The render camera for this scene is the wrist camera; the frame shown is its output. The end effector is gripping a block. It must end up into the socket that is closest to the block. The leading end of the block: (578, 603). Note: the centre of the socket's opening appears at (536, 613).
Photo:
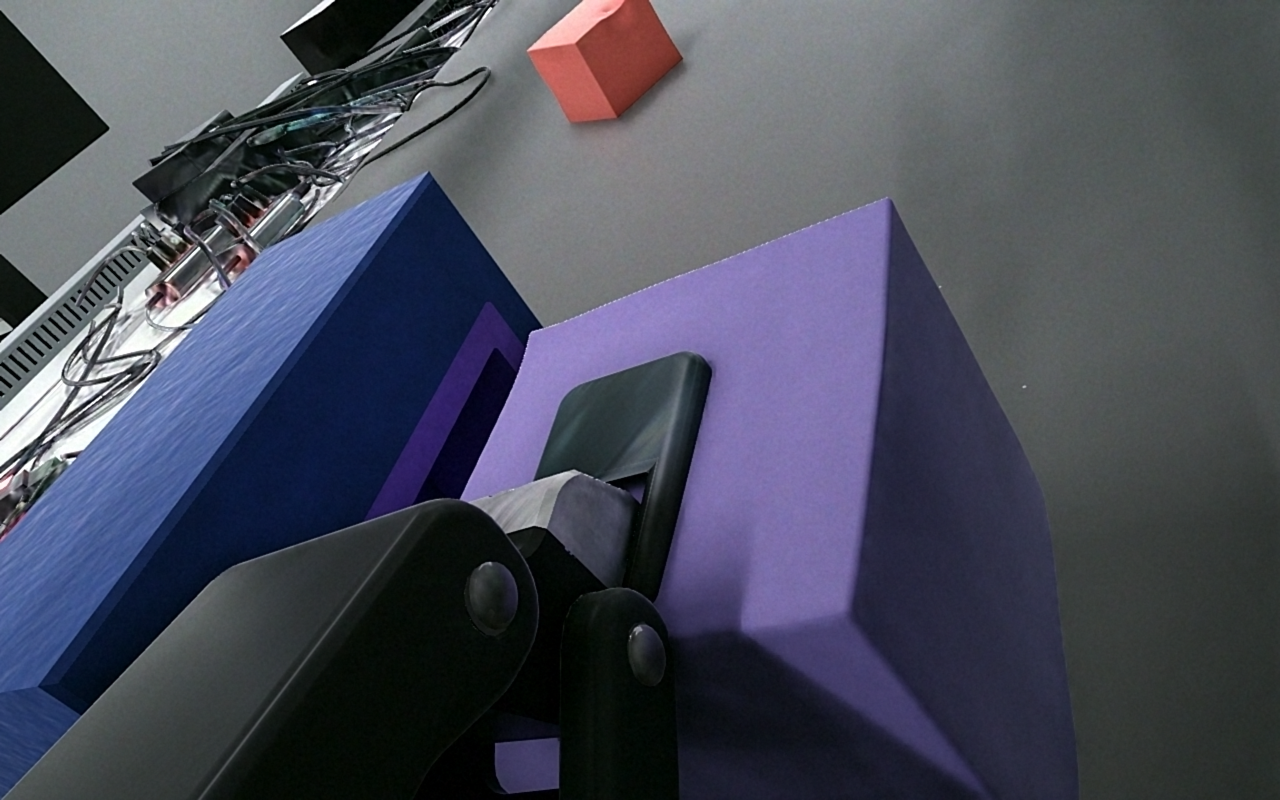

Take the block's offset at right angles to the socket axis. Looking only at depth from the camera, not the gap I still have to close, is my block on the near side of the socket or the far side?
It's on the near side.
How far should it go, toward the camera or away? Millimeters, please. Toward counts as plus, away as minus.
-0.7 mm
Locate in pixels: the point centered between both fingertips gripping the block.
(756, 503)
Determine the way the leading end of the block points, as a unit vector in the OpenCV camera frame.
[-0.81, 0.25, 0.52]
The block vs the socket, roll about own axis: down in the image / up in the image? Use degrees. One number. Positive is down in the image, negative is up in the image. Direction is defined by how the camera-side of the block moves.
1
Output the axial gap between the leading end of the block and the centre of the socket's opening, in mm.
8.6 mm
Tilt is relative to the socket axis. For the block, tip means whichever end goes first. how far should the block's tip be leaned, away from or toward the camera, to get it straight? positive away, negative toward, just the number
-3°
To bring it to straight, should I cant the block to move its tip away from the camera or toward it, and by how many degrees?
Tip toward the camera, 3°
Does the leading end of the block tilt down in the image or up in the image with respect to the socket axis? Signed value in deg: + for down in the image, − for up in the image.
1
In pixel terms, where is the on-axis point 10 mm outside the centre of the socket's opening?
(588, 605)
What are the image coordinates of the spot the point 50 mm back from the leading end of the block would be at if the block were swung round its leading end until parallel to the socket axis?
(899, 551)
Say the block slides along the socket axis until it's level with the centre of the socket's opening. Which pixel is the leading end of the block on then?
(533, 610)
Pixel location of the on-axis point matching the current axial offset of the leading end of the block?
(581, 606)
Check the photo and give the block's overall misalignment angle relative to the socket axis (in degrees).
3°
